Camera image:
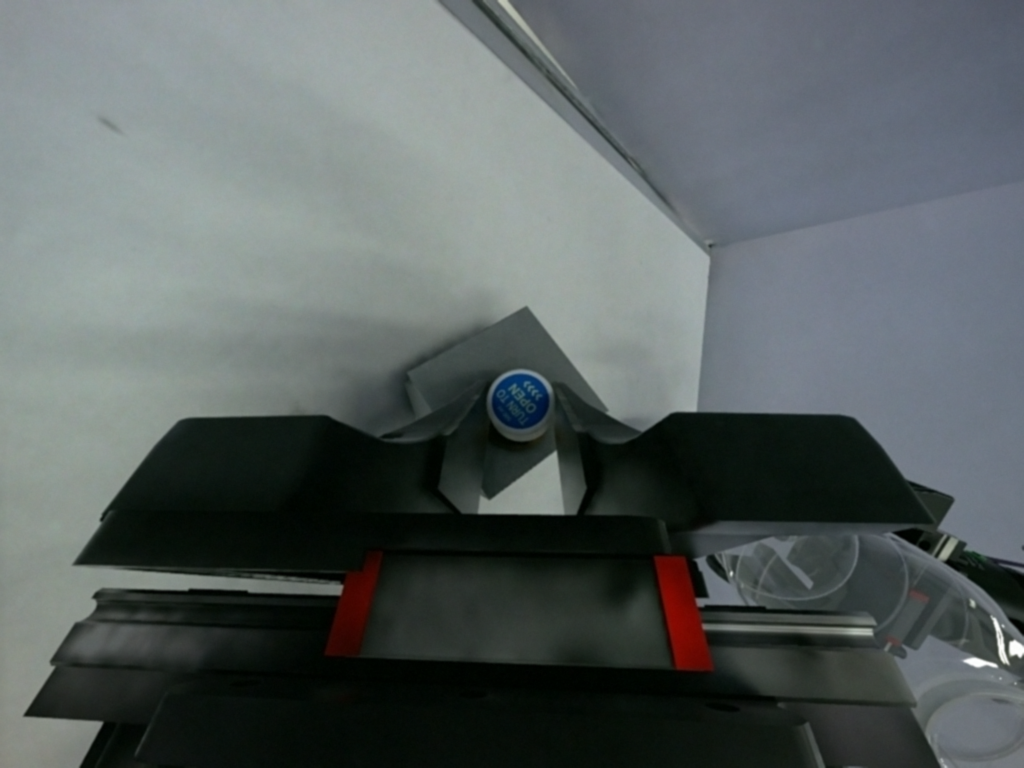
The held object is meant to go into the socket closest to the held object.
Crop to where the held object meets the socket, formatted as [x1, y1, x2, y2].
[440, 360, 590, 510]
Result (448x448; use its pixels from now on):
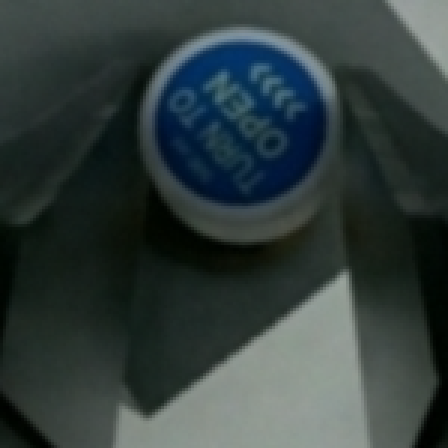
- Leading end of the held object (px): [244, 148]
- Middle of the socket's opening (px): [221, 160]
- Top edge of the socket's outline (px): [221, 72]
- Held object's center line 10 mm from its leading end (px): [241, 131]
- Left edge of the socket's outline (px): [128, 158]
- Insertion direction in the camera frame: [-0.12, 0.32, 0.94]
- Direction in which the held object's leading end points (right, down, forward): [0.07, 0.33, 0.94]
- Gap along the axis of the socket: 18.6 mm
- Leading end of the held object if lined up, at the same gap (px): [236, 134]
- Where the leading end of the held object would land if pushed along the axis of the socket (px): [229, 173]
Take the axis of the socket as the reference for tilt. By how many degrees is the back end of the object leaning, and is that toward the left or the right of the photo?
11.0°, toward the left.
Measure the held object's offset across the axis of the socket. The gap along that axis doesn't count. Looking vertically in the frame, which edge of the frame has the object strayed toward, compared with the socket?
The bottom edge
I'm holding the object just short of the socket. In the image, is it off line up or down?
down
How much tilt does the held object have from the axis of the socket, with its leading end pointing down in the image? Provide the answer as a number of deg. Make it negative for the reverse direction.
0.6
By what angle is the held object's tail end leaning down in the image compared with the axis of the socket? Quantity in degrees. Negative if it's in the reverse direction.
-0.6
